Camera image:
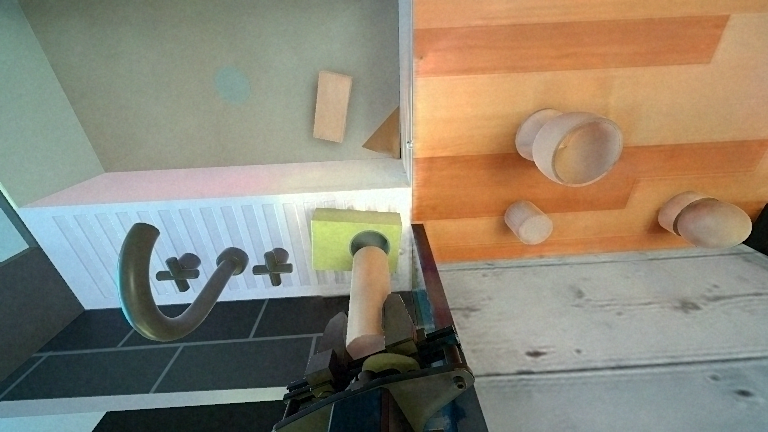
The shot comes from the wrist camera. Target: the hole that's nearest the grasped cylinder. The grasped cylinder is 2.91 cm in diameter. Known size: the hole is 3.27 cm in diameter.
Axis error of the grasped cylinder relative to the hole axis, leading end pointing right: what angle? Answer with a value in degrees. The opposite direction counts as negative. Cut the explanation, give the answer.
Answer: -0.2
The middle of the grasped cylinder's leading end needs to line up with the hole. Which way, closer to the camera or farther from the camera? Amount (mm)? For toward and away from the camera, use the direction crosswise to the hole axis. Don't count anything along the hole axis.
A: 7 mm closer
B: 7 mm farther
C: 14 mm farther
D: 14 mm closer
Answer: A
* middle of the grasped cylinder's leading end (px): [370, 260]
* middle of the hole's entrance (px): [369, 247]
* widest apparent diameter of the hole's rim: 38 px
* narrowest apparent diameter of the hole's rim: 31 px
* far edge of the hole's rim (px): [369, 263]
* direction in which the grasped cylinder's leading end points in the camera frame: [-0.05, -0.45, 0.89]
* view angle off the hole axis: 33.8 deg
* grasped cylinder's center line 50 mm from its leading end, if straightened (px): [370, 303]
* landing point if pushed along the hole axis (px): [370, 254]
